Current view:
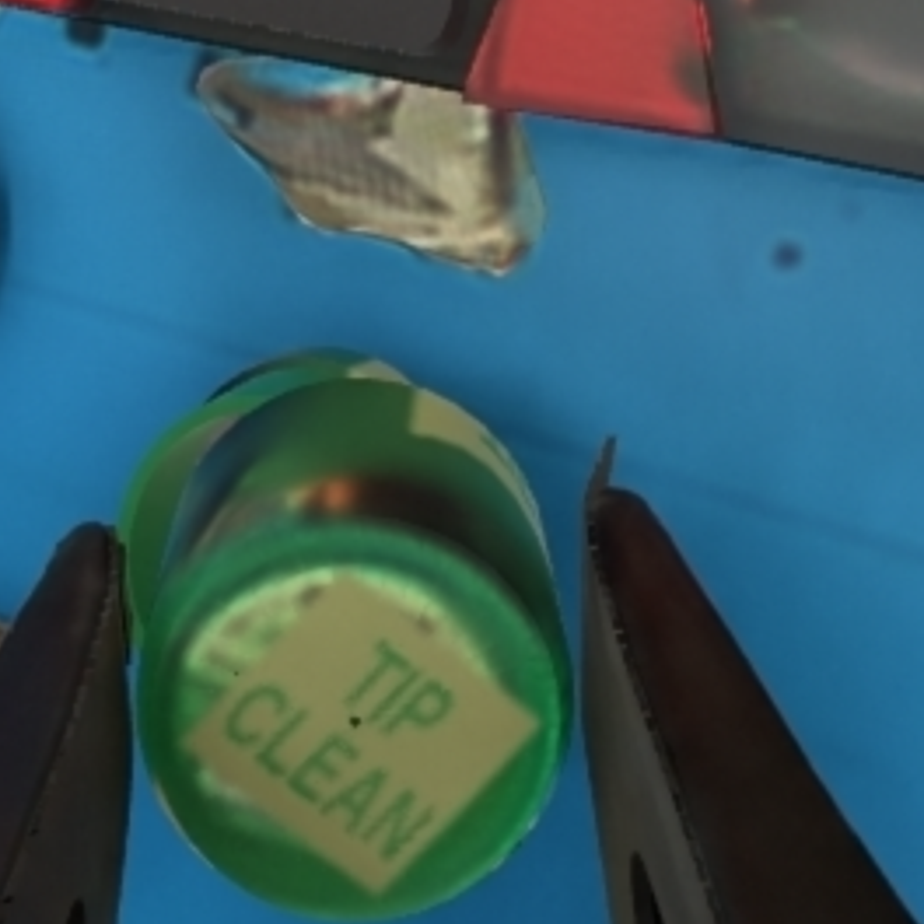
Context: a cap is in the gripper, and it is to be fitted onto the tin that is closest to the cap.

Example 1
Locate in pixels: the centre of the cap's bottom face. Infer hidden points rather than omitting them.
(356, 565)

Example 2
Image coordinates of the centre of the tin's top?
(255, 561)

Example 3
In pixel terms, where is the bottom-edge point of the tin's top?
(251, 738)

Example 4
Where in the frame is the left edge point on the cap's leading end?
(167, 578)

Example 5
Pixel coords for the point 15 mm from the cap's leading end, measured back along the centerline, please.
(355, 700)

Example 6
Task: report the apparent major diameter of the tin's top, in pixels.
346 px

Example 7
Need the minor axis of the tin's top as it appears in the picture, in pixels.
290 px

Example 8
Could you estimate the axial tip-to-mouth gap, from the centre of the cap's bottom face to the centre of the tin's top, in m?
0.0072 m

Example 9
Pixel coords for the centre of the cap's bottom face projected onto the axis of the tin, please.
(225, 588)

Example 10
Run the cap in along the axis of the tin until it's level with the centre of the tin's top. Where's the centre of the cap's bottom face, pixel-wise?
(378, 539)

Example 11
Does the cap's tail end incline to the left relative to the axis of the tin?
No

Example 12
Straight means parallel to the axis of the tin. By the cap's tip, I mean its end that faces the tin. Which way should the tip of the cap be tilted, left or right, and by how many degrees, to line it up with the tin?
Right, 14 degrees

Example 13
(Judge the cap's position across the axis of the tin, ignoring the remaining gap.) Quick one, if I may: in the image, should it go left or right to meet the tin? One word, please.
left

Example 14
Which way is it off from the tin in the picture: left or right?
Right

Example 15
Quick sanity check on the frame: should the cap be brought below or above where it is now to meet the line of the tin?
Below

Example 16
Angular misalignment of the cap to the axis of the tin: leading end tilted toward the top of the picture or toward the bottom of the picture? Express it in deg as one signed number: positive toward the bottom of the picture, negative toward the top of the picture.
-15

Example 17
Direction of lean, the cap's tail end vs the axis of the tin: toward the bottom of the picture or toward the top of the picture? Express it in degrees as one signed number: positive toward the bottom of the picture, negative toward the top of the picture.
15
